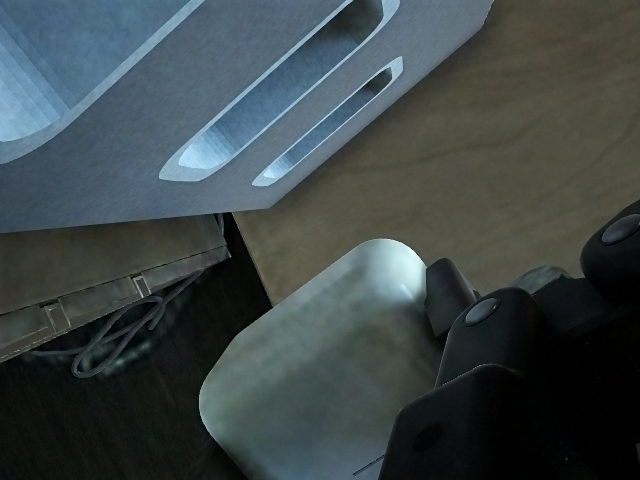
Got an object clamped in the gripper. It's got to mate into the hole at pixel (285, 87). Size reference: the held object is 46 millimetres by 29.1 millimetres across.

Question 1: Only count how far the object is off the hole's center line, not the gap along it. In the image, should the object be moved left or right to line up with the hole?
Right
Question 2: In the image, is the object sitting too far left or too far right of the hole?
Left
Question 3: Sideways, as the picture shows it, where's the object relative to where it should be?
Too far left
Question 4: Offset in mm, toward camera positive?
5 mm
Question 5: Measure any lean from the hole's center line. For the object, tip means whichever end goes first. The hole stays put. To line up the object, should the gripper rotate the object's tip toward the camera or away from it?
Rotate the tip 8° away from the camera.
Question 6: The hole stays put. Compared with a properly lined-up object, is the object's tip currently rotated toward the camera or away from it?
The tip is rotated 8° toward the camera.
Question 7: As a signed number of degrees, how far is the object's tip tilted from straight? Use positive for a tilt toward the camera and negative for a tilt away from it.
+8°
